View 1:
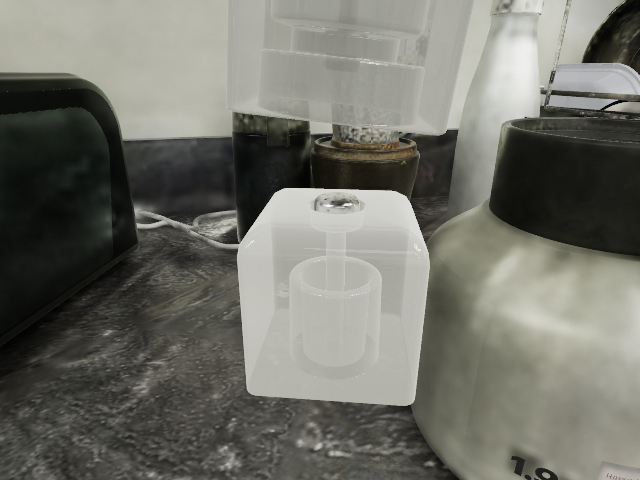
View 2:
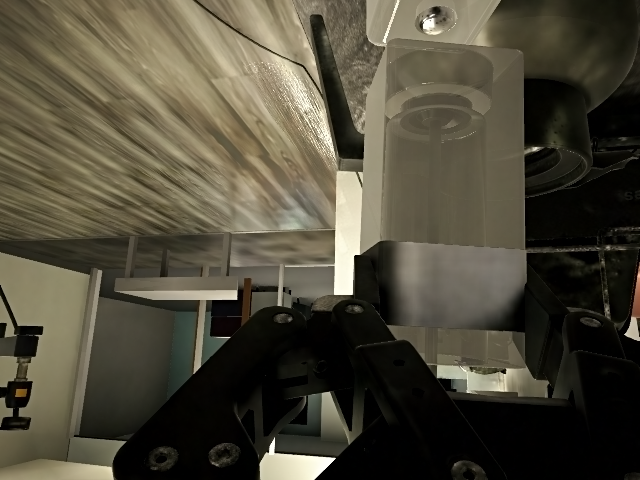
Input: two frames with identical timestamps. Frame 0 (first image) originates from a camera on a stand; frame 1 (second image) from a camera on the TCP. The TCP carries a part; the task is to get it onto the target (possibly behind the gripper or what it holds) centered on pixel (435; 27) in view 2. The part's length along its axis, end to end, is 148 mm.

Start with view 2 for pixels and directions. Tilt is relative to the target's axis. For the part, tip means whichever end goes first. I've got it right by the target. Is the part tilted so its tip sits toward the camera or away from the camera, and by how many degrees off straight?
Tip toward the camera, 5.1°

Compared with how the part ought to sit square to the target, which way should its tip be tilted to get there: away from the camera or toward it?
Away from the camera

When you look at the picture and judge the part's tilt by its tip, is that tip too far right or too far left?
The tip is too far right.

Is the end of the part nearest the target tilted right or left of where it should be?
right
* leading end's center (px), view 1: (336,111)
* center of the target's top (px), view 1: (337,194)
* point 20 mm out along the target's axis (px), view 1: (338,120)
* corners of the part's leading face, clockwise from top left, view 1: (222,111), (262,94), (414,111), (448,138)
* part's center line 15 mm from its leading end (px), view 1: (344,48)
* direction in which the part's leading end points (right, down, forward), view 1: [-0.11, 0.91, 0.40]
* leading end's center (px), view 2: (436,76)
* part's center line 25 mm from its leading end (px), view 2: (435,139)
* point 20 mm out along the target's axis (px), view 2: (437,72)
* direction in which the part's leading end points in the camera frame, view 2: [0.05, -0.99, 0.15]
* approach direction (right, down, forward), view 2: [0.03, -0.97, 0.25]
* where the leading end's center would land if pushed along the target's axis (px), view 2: (434,26)
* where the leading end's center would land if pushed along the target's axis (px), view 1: (335,195)

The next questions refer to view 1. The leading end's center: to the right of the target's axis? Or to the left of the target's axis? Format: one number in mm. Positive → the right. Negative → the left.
0

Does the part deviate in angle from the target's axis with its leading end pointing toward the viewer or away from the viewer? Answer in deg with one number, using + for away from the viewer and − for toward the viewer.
+1.2
